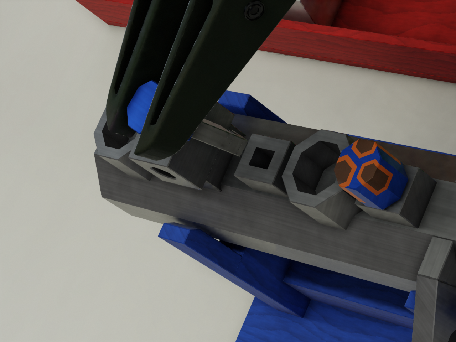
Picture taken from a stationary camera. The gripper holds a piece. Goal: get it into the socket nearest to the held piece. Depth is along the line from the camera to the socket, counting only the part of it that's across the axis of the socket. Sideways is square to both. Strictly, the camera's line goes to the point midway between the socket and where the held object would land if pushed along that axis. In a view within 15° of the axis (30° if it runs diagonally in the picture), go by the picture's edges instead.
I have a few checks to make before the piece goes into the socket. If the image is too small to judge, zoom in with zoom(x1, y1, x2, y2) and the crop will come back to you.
zoom(180, 100, 300, 220)
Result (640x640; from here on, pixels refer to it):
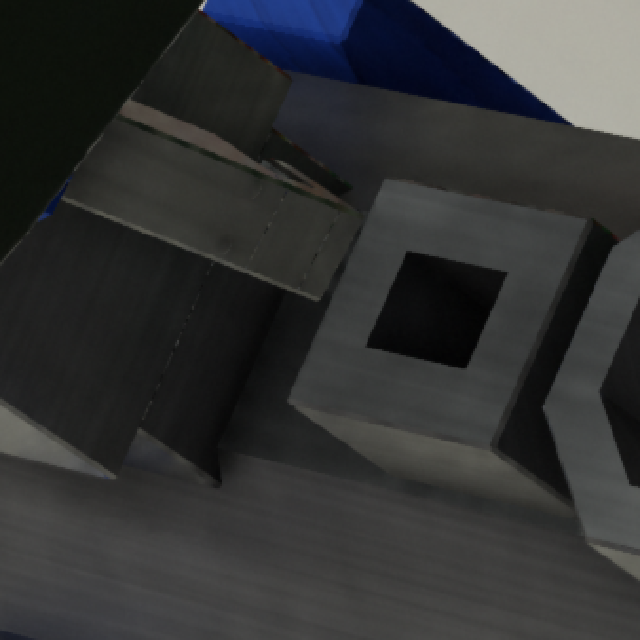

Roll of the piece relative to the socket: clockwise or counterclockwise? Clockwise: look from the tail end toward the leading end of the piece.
clockwise

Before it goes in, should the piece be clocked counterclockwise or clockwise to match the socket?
counterclockwise

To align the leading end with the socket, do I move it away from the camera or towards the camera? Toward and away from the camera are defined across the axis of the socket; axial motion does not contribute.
away

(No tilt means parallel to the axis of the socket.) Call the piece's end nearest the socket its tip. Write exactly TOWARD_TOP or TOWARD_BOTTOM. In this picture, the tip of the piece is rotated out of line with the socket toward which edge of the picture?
TOWARD_TOP

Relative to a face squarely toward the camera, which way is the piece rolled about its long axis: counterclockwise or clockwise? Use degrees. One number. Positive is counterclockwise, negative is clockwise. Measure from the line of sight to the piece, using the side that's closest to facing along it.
-9

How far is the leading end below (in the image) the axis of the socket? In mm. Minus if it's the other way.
1.0

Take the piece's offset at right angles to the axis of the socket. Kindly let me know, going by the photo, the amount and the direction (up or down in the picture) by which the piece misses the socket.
Down, 1.0 mm
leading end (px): (306, 234)
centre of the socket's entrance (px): (436, 309)
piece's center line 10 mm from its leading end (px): (195, 189)
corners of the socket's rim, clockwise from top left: (407, 250), (509, 271), (466, 370), (364, 347)
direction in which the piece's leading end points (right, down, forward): [0.67, 0.26, 0.69]
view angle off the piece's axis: 46 degrees

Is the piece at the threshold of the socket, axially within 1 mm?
no
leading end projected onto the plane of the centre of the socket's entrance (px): (451, 339)
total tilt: 10 degrees
